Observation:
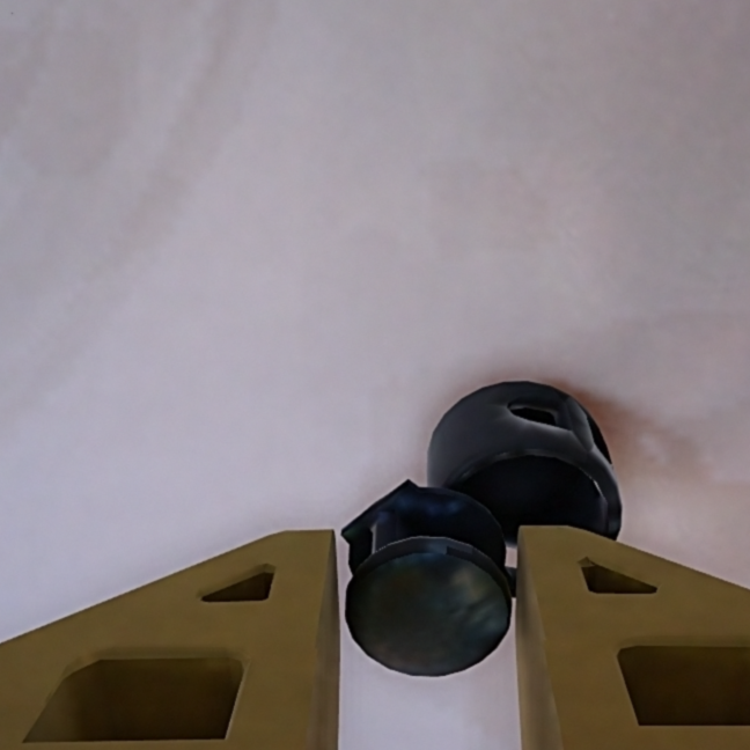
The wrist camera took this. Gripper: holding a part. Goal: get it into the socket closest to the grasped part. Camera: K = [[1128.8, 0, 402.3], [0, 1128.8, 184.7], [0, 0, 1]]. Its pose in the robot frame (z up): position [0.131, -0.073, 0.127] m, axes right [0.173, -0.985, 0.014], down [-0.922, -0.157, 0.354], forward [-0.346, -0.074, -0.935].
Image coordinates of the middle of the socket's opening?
[527, 524]

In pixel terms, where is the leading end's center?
[427, 549]

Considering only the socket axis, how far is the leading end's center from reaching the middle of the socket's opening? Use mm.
0.8 mm

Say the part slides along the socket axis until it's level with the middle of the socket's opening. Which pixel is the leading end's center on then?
[426, 543]

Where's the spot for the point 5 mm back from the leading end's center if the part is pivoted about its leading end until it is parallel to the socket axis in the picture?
[429, 590]

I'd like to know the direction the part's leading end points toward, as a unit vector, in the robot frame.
[0.03, -0.01, -1.00]

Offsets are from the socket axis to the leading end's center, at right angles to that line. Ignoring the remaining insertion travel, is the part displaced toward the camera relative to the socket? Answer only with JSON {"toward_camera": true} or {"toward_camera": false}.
{"toward_camera": false}

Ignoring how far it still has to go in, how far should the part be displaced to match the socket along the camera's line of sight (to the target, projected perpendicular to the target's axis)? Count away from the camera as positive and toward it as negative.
-0.8 mm

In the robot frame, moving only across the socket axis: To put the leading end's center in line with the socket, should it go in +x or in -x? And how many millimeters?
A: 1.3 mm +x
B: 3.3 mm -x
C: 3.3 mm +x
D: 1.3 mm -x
C

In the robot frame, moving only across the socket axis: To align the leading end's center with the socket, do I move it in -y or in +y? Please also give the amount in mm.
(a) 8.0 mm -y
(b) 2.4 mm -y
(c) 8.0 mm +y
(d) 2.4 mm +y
a

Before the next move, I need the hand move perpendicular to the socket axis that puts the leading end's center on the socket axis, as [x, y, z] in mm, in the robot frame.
[3.3, -8.0, 0.0]

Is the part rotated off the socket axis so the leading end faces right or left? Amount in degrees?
right, 1 degree

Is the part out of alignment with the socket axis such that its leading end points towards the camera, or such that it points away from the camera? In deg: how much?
towards, 1 degree

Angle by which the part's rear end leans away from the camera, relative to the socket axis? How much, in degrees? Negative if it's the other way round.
1

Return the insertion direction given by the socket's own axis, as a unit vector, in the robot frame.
[0.00, 0.00, -1.00]
